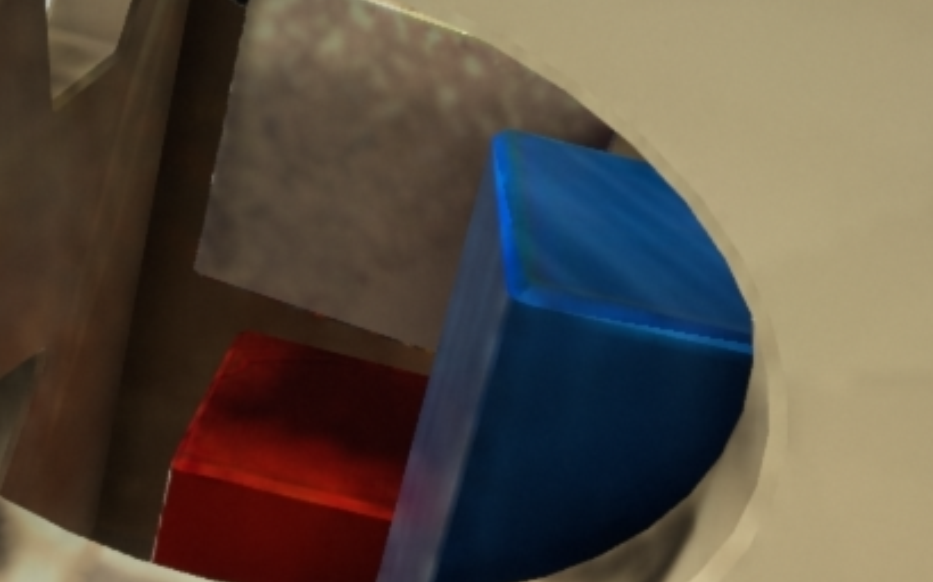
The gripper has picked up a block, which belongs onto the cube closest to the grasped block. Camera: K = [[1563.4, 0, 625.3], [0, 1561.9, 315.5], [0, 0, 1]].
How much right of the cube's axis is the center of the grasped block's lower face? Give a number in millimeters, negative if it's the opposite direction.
+0.3

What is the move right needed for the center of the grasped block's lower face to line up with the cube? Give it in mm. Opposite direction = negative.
-0.3

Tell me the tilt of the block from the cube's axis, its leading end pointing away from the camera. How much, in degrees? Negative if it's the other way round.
+4

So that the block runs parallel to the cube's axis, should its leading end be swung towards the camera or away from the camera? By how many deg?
4 degrees towards

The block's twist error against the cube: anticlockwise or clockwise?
The twist error is clockwise.

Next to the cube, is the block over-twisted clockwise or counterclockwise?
clockwise

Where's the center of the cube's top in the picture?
(359, 423)

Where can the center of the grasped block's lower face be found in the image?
(402, 265)

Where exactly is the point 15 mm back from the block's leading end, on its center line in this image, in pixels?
(443, 114)

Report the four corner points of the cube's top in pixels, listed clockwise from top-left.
(238, 324), (515, 393), (500, 539), (167, 460)

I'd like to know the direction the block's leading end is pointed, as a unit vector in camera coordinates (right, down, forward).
[-0.30, 0.85, 0.43]

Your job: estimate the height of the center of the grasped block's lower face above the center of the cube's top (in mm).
16.7

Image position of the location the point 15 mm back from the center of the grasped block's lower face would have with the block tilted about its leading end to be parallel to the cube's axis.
(441, 109)

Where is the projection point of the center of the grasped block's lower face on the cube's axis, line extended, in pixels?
(399, 264)

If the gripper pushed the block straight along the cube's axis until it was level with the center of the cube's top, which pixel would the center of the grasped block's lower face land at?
(362, 424)

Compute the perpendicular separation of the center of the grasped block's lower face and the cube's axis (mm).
0.3
